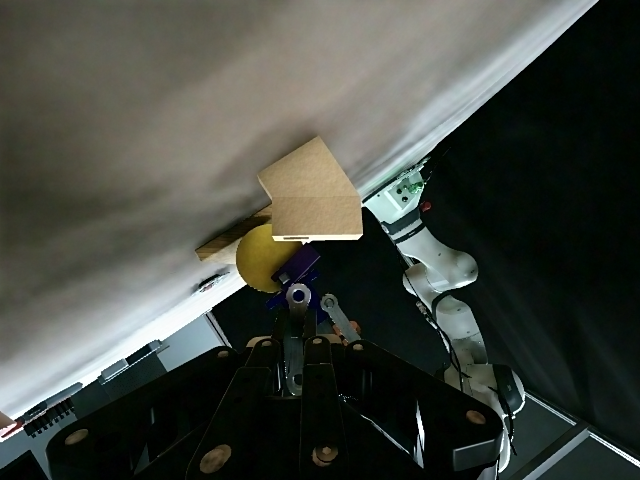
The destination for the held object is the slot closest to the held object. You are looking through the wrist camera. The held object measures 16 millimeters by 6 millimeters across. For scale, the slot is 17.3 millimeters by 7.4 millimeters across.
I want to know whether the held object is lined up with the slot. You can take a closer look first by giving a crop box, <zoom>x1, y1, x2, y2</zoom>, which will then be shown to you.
<zoom>180, 180, 390, 390</zoom>
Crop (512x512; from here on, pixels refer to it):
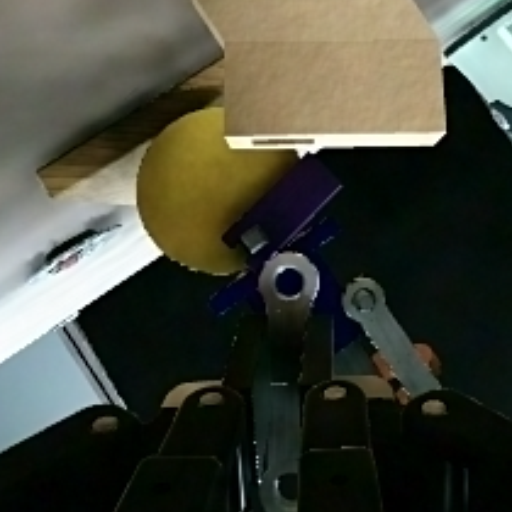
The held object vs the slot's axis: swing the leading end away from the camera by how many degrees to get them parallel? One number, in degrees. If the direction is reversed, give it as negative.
+2.0
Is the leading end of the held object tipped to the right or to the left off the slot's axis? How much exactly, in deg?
0.0°
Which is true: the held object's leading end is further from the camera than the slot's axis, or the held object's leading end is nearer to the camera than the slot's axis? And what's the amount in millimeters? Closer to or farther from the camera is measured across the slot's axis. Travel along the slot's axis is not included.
Unclear from this view: somewhere between 1.0 mm nearer and 12.0 mm further. A closer look or another angle would help.
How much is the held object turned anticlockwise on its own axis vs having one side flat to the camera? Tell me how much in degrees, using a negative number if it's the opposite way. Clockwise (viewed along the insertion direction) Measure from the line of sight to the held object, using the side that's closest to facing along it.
+5.5
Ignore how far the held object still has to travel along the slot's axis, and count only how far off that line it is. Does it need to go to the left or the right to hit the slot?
left
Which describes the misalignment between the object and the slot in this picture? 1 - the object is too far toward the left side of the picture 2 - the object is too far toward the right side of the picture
2
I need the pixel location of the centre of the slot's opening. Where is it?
x=282, y=142
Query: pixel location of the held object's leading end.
x=289, y=252
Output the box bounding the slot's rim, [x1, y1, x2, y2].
[250, 138, 313, 145]
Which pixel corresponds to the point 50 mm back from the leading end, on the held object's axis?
x=291, y=448
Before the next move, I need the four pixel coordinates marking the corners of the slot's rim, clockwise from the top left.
x=250, y=139, x=313, y=138, x=313, y=144, x=252, y=145
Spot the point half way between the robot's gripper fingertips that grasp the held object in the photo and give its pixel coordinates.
x=289, y=354
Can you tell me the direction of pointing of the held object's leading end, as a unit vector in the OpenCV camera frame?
[-0.03, -0.98, 0.20]
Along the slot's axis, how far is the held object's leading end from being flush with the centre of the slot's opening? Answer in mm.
30.3 mm
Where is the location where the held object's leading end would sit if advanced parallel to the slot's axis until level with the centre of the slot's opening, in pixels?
x=288, y=145
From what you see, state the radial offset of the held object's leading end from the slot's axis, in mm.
4.0 mm
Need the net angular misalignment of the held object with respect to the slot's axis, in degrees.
2.0°
